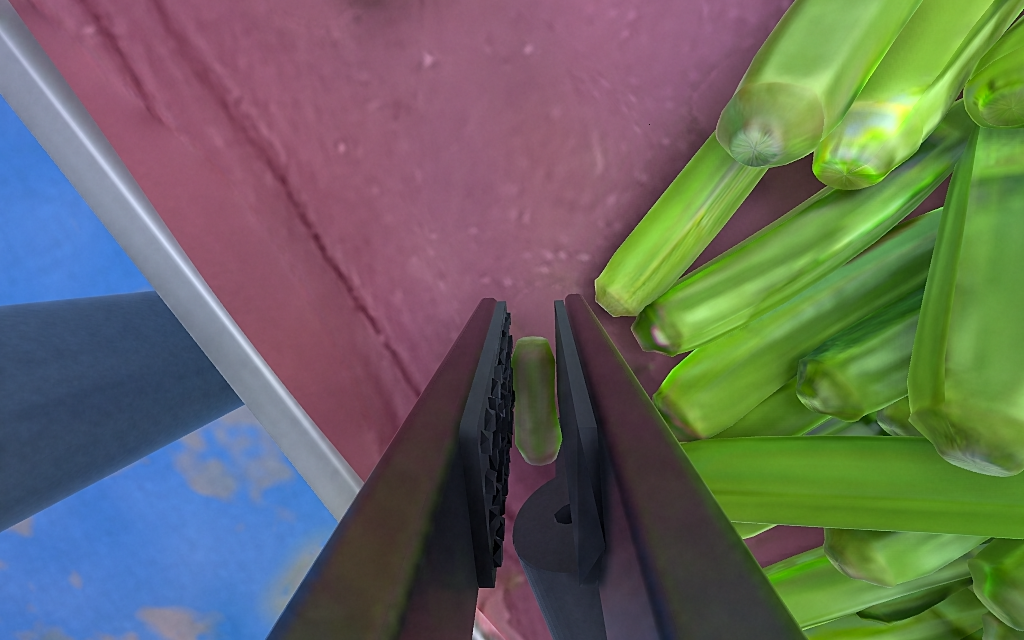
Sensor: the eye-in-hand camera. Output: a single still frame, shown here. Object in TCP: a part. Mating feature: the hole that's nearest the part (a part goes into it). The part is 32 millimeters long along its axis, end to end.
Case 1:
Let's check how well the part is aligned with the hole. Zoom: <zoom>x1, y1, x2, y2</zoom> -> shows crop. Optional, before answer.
<zoom>350, 280, 680, 610</zoom>
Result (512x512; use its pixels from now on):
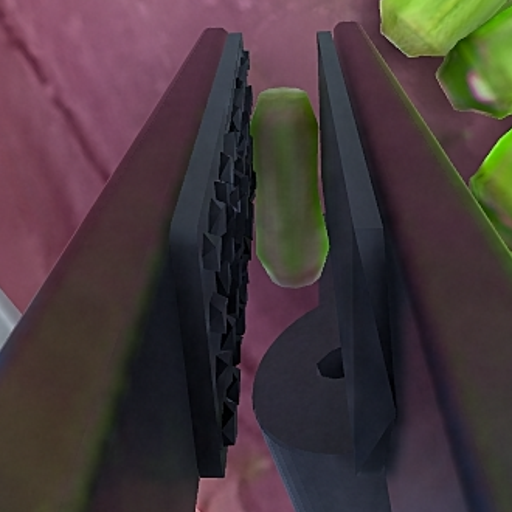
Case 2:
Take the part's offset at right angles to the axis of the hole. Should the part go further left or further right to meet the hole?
right
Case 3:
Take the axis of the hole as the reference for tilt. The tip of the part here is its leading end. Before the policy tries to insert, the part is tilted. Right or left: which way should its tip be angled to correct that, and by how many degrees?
Right, 12.3 degrees
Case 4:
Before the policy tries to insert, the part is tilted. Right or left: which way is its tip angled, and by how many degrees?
Left, 12.3 degrees
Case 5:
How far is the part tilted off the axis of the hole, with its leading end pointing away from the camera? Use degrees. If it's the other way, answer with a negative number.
11.1
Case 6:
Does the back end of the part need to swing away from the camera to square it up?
Yes
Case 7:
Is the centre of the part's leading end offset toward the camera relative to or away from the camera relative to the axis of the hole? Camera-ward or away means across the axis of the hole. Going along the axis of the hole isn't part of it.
away
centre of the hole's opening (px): [358, 356]
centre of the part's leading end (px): [296, 275]
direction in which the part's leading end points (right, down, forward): [0.13, 0.94, 0.31]
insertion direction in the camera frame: [0.36, 0.92, 0.14]
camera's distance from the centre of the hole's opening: 10.5 cm
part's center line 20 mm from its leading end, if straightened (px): [252, 164]
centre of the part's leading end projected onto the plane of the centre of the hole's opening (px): [324, 347]
